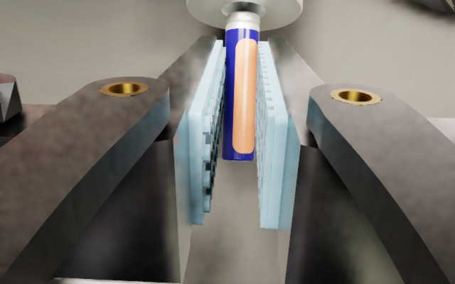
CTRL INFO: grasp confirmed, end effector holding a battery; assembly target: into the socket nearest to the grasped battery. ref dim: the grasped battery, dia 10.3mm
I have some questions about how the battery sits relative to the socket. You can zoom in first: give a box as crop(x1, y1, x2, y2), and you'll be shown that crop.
crop(180, 0, 350, 170)
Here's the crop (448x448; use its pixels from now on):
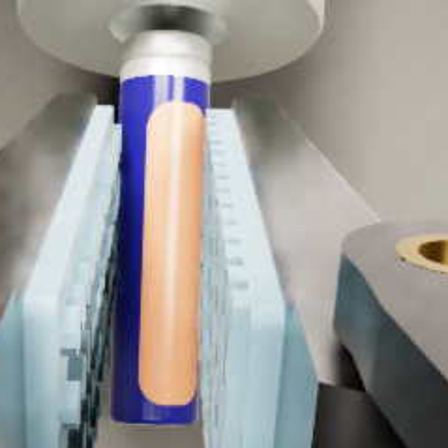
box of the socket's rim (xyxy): [109, 4, 228, 53]
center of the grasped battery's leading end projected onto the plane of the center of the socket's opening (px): (166, 30)
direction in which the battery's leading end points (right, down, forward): [0.03, -1.00, -0.03]
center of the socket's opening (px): (168, 30)
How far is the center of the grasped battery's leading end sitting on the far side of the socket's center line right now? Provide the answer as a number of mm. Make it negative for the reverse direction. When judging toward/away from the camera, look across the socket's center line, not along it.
0.0
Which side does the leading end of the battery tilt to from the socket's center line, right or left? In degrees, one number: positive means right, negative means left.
-1
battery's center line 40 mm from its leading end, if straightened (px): (146, 383)
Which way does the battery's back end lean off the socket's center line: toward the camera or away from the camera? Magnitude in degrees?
away, 5°
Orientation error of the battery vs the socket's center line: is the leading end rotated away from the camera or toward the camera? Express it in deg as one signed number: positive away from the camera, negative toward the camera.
-5
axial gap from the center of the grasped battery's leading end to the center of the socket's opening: 0.5 mm
